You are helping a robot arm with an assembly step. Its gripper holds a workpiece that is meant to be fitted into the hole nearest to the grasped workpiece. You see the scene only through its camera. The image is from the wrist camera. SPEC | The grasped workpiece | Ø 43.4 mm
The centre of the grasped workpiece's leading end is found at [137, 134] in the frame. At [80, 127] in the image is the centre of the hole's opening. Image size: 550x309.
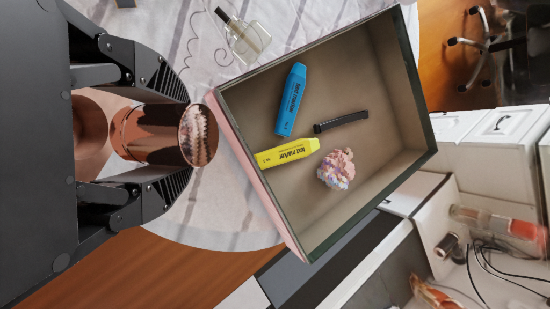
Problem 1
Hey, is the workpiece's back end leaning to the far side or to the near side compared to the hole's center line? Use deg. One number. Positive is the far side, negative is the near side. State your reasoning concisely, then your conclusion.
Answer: If it were straight, the workpiece would be seen about 51° from end-on
It's seen about 40° from end-on
Its back end leans 51 - 40 = 11° to the near side, so its leading end points to the far side
Answer: -11

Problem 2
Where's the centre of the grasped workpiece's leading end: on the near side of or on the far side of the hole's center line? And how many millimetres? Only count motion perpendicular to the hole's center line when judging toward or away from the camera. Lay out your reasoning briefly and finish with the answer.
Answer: Leading end at [137, 134], hole at [80, 127]
Gap along the axis ≈ 32.0 mm
Pushed straight in, it lands at [98, 132]
Its miss has a component of 17.9 px to the far side
Scale that way ≈ 1.28 px/mm
Offset = 17.9 / 1.28 = 14.0 mm
Answer: far side, 14.0 mm

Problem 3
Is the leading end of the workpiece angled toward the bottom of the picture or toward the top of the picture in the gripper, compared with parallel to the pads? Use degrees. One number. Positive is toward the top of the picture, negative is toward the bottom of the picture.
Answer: +1
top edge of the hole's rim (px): [80, 95]
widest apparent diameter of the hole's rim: 67 px
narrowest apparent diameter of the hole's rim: 62 px
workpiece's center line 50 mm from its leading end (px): [193, 135]
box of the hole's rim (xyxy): [44, 94, 108, 159]
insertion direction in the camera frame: [-0.99, -0.05, 0.13]
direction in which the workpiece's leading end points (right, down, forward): [-0.95, -0.04, 0.32]
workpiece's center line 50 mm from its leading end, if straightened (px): [200, 137]
